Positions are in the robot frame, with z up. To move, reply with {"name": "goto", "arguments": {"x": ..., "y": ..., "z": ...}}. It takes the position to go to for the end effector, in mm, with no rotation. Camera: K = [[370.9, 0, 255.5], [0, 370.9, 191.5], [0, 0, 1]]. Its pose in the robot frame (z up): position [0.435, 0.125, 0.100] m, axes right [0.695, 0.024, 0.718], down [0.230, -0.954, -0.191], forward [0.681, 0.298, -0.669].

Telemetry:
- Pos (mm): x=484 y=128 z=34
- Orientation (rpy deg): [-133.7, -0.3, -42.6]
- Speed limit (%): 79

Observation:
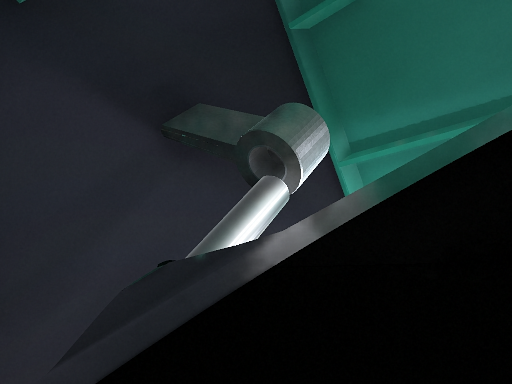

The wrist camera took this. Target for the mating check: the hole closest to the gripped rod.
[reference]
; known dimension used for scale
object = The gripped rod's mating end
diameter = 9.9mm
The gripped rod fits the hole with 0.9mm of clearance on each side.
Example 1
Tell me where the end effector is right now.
x=484 y=128 z=34
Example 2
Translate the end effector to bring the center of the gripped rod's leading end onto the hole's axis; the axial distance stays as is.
{"name": "goto", "arguments": {"x": 479, "y": 133, "z": 34}}
